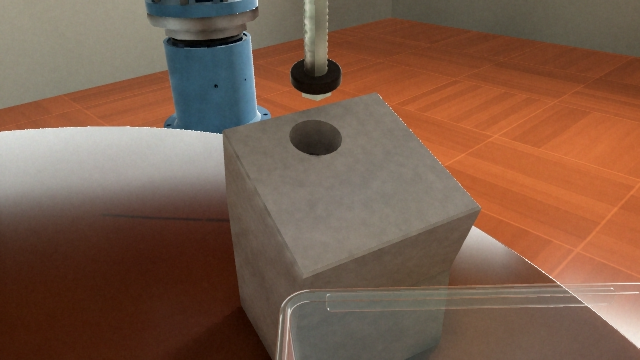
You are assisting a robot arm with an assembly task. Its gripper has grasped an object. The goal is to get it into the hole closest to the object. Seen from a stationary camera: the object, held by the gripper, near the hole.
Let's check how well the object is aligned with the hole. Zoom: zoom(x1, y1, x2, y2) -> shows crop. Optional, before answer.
zoom(210, 0, 480, 270)
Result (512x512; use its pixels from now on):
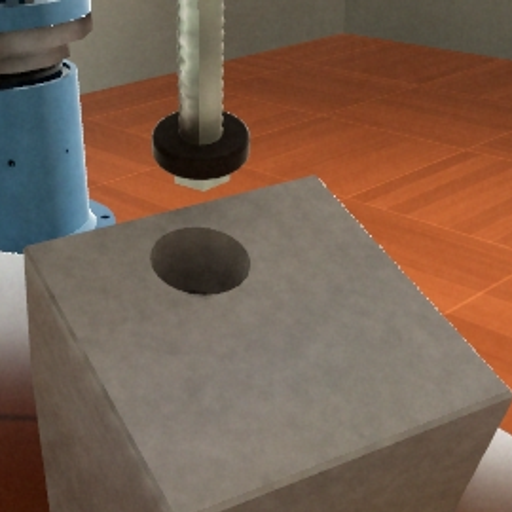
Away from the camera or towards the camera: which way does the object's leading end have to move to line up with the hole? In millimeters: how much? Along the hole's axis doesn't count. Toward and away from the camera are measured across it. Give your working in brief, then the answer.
Leading end at [201, 173], hole at [200, 259]
Gap along the axis ≈ 11.5 mm
Pushed straight in, it lands at [194, 233]
Its miss has a component of 25.6 px away from the camera
Scale that way ≈ 4.29 px/mm
Offset = 25.6 / 4.29 = 6.0 mm
=> Towards, 6.0 mm
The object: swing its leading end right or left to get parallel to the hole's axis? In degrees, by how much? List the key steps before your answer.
Leading end at [201, 173]
20 mm back along its center line: [200, 47]
If it were straight, that would be at [215, 49]
The difference has a component of 15.1 px left
At about 7.64 px/mm, that's 15.1 / 7.64 = 2.0 mm
Its tail end leans asin(2.0 / 20) = 6° that way, so its leading end points right
=> Left, 6°
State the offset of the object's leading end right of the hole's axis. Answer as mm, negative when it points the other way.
-1.4
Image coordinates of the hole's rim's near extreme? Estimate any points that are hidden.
[196, 294]
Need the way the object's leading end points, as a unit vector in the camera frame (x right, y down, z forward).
[0.00, 0.70, 0.72]
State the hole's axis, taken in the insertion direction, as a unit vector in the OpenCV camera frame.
[-0.10, 0.68, 0.73]
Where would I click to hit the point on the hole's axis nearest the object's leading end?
[207, 199]
